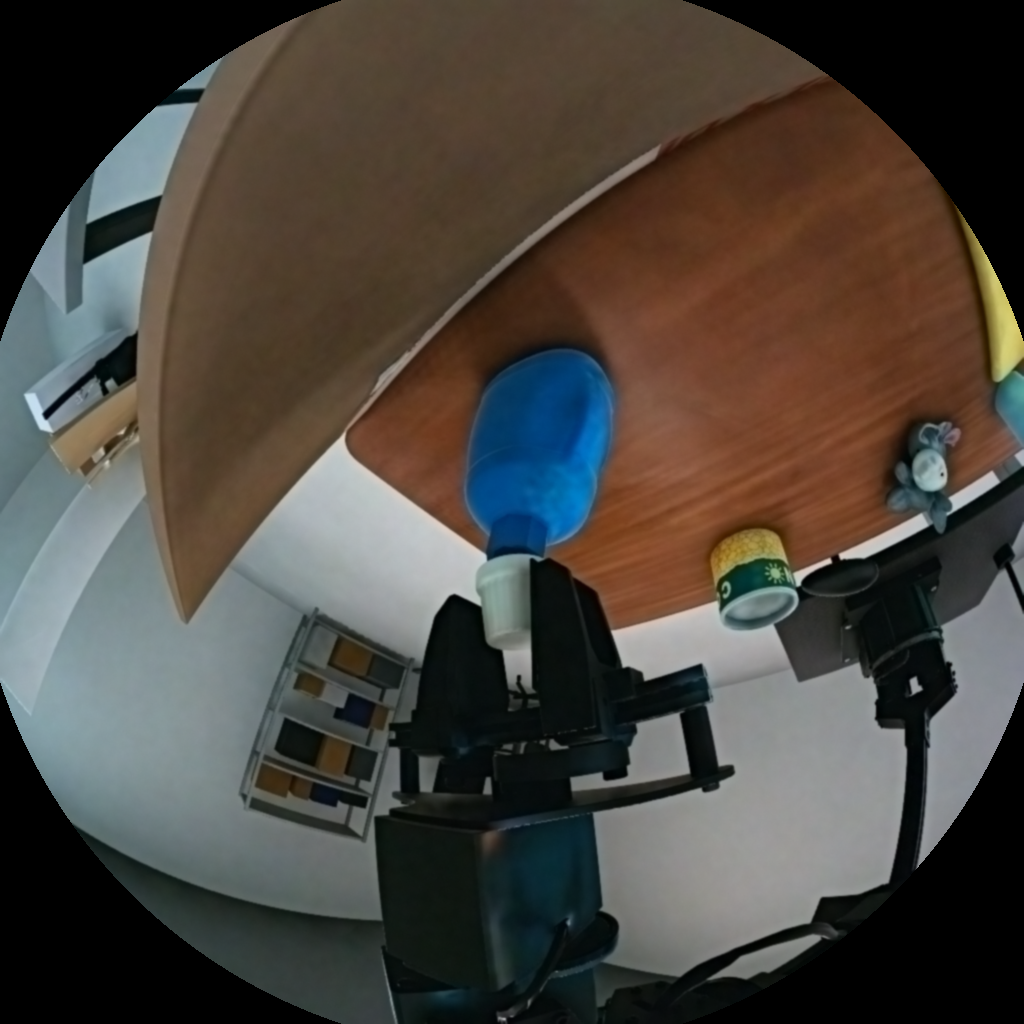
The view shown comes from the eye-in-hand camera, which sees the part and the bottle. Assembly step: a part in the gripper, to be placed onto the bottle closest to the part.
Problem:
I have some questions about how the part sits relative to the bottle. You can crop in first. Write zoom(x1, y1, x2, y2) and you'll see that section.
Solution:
zoom(450, 510, 610, 670)
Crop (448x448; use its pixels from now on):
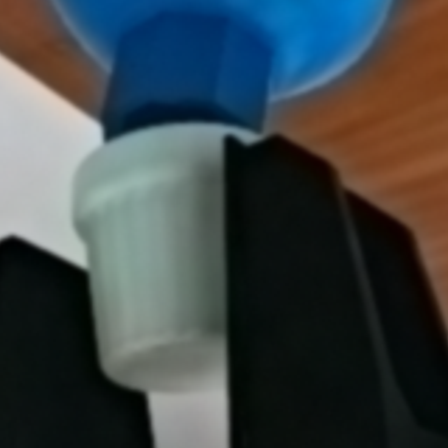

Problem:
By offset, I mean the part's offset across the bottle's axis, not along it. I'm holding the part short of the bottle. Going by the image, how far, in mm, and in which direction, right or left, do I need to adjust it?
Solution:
0.6 mm, left

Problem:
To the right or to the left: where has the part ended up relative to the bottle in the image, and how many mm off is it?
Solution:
To the right, 0.6 mm

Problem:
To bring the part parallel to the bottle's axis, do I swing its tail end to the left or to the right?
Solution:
Left

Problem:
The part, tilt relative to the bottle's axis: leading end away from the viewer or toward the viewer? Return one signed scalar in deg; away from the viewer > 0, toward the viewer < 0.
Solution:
-2

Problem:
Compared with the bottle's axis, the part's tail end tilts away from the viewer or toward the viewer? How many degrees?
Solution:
2° away
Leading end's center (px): [180, 176]
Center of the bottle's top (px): [181, 145]
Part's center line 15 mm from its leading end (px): [190, 294]
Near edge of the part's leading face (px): [193, 118]
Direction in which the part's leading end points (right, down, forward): [-0.07, -0.78, 0.62]
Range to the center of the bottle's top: 12.5 cm
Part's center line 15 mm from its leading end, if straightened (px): [159, 290]
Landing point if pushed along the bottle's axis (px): [186, 147]
